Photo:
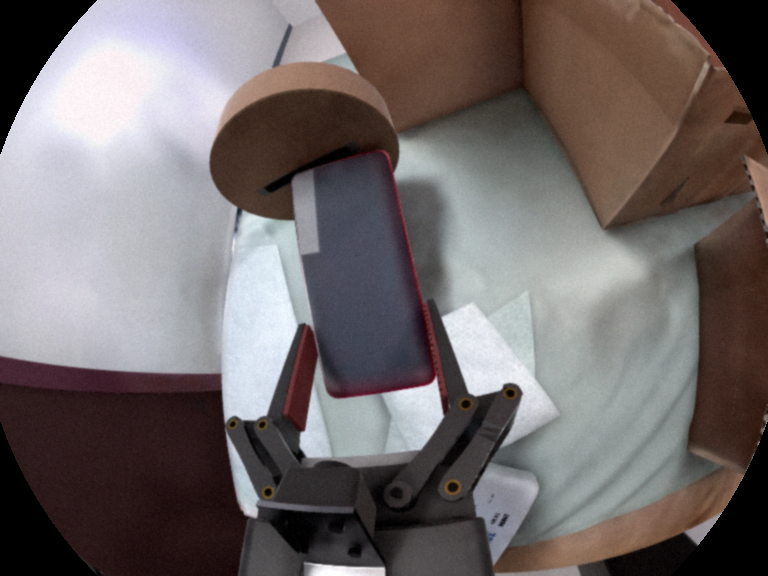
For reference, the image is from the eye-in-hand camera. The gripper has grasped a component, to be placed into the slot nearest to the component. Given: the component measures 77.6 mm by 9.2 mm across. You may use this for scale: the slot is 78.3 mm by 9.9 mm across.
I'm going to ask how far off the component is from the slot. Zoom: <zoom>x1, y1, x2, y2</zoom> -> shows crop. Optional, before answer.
<zoom>100, 70, 560, 530</zoom>
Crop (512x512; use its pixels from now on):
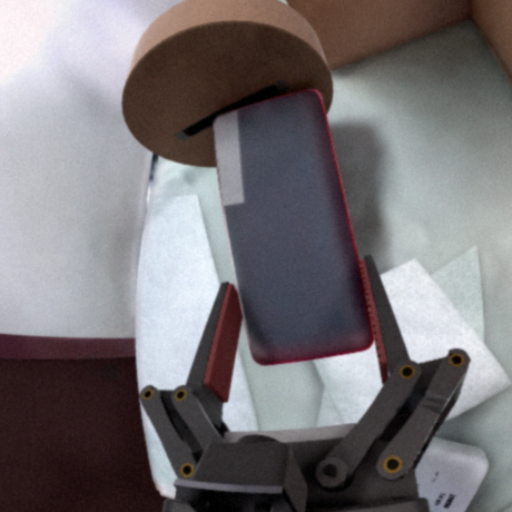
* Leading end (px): (264, 103)
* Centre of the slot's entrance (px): (228, 111)
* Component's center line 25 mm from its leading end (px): (270, 135)
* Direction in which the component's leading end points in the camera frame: [-0.20, -0.98, 0.07]
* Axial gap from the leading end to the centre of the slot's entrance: 3.8 mm
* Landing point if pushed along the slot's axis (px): (264, 99)
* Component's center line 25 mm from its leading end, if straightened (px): (268, 131)
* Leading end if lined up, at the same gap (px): (228, 115)

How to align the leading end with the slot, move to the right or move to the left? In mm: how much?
Left, 25.9 mm

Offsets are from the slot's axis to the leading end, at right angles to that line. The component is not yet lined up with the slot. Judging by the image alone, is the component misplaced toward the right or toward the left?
Toward the right

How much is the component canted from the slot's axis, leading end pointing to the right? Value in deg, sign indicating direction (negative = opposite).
-2.4

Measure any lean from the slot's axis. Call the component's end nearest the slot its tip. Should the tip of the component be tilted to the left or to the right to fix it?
The tip should be tilted to the right.

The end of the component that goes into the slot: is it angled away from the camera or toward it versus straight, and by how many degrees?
Toward the camera, 12.2°

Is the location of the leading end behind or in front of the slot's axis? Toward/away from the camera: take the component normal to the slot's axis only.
In front

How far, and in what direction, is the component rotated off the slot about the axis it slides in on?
10.5 degrees clockwise
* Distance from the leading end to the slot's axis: 27.1 mm
